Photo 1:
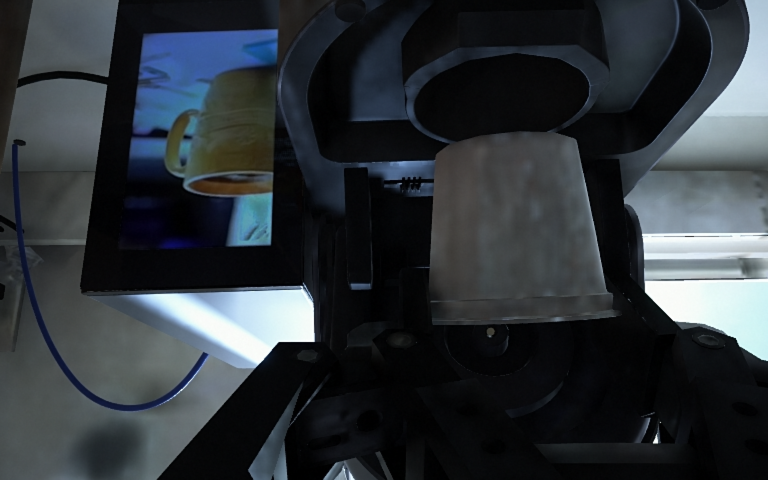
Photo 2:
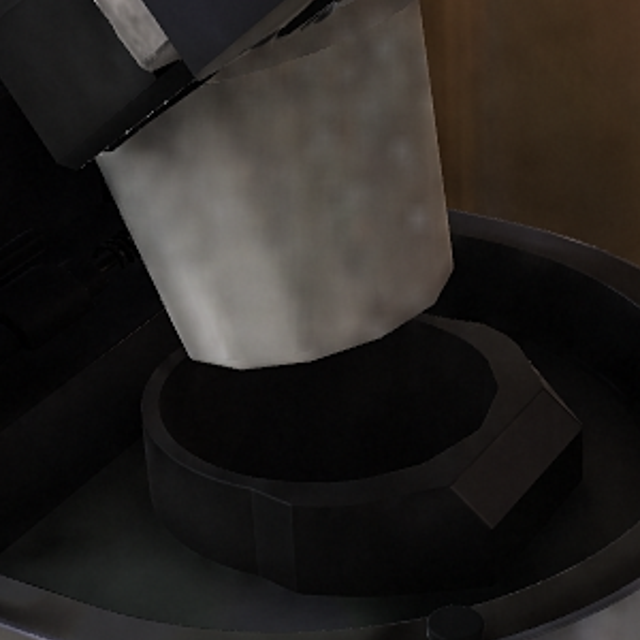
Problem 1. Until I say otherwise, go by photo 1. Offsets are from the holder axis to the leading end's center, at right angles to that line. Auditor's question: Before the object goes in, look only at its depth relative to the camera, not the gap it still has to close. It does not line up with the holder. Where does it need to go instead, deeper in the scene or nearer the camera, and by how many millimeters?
Nearer the camera, 0.9 mm
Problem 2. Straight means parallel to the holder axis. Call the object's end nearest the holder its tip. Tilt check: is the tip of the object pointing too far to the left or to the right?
right
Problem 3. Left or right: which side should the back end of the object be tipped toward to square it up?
Right
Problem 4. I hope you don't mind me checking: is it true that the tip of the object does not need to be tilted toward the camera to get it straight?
Yes
